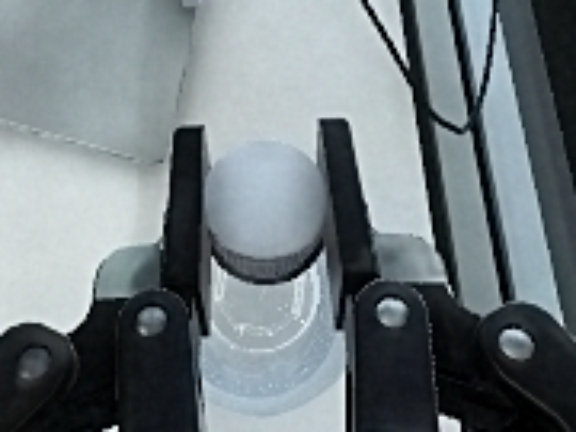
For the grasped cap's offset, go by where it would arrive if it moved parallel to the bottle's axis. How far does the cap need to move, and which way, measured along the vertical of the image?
12.6 mm toward the bottom

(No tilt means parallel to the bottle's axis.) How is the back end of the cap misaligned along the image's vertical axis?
Tilted up

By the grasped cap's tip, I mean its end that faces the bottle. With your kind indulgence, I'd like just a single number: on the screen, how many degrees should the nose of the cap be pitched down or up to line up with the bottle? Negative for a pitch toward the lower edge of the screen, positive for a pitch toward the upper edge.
+9°

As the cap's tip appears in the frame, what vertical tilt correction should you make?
Tip tilted up
